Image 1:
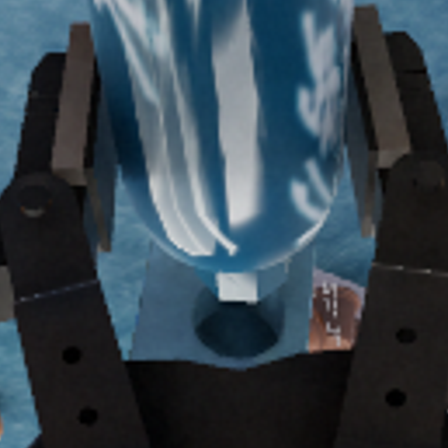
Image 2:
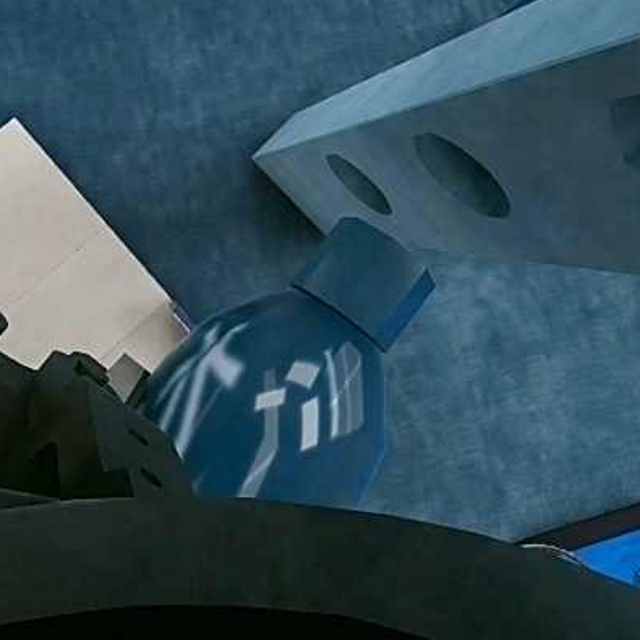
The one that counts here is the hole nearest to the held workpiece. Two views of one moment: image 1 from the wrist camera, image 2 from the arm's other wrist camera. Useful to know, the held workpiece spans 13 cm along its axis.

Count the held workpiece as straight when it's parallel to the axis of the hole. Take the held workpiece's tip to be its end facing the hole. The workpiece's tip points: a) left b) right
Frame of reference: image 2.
a

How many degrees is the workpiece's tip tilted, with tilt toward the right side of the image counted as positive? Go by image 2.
-6°

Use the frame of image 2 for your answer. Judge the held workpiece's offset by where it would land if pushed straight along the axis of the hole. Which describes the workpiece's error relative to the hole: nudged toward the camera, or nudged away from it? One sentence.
It's nudged away from the camera.
